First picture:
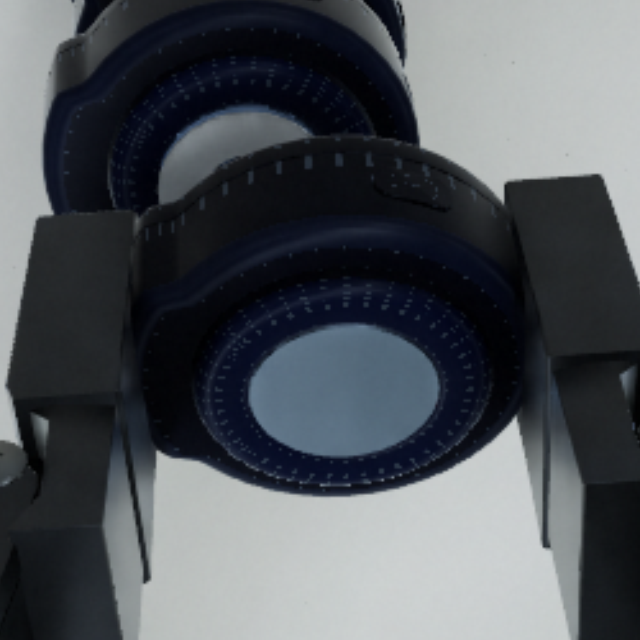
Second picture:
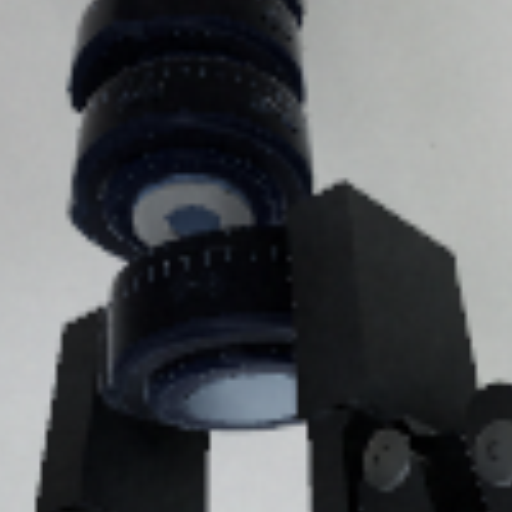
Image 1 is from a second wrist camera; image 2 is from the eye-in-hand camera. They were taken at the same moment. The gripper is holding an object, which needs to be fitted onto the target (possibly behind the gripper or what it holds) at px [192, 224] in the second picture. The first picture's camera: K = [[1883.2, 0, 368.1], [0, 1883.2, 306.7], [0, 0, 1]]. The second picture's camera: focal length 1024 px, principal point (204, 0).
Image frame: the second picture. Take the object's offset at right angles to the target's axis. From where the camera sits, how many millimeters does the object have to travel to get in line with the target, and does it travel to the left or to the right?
5.3 mm, to the left
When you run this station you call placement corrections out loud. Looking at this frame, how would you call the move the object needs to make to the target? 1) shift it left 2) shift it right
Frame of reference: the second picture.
1
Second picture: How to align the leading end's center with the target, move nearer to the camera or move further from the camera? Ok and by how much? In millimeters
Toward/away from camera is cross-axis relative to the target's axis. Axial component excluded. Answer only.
further, 2.0 mm
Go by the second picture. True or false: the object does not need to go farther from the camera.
False
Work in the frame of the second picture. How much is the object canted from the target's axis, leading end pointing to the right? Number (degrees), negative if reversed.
-4
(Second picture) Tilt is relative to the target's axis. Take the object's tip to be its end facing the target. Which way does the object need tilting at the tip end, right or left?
Right
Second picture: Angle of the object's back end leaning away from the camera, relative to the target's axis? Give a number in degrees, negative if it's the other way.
8
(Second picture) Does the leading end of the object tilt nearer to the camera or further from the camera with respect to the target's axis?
nearer
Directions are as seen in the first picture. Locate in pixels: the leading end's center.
(323, 279)
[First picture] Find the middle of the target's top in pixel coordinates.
(246, 191)
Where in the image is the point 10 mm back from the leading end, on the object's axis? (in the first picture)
(330, 373)
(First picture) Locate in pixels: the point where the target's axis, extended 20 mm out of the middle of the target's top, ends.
(263, 338)
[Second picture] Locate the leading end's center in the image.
(238, 289)
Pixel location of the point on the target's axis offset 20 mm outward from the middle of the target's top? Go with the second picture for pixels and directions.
(187, 384)
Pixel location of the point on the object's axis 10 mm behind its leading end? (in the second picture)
(245, 381)
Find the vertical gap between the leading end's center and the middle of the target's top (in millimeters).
10.0 mm
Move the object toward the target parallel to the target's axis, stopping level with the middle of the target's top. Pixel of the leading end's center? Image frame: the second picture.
(238, 214)
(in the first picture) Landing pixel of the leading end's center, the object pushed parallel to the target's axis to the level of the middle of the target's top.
(311, 210)
